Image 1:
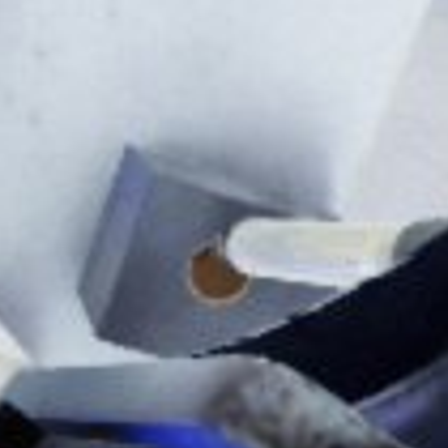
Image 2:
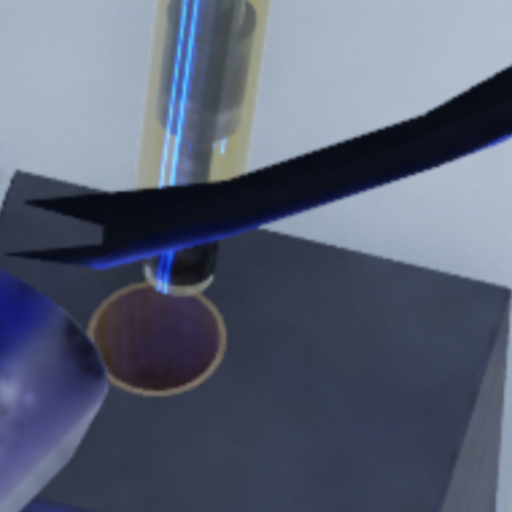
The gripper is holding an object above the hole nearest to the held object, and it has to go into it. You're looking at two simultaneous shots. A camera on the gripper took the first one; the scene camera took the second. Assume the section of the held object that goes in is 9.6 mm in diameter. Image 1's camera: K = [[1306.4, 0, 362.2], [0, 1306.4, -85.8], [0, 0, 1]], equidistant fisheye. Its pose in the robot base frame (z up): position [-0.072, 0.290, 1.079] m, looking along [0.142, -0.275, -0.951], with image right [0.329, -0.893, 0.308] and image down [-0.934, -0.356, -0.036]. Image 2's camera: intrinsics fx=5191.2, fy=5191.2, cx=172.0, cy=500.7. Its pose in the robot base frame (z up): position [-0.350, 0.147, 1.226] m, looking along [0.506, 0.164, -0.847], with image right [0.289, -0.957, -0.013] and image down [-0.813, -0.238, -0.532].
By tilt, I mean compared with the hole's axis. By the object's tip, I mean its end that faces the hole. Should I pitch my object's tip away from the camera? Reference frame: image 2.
Yes.

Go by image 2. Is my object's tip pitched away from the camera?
No.

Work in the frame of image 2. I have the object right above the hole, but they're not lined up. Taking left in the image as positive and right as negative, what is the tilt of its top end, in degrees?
-6°

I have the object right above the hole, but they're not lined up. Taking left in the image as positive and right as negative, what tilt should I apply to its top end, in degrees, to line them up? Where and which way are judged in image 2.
6°

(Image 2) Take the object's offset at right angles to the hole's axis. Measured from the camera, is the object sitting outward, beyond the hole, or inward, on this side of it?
Outward

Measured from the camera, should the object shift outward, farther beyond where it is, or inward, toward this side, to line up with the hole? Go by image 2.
Inward
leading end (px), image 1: [233, 245]
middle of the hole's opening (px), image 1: [218, 272]
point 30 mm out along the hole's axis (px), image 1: [256, 314]
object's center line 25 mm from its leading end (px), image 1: [281, 249]
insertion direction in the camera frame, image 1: [-0.31, 0.04, 0.95]
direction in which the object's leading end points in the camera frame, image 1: [-0.41, 0.21, 0.89]
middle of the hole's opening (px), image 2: [156, 338]
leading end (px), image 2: [178, 271]
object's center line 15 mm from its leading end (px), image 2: [194, 148]
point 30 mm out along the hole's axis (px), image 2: [151, 135]
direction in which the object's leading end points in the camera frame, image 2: [-0.09, 0.67, 0.73]
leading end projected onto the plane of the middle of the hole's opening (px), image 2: [178, 284]
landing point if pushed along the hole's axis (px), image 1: [230, 242]

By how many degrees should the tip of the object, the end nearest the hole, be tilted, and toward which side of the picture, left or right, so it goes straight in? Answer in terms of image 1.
7° to the right
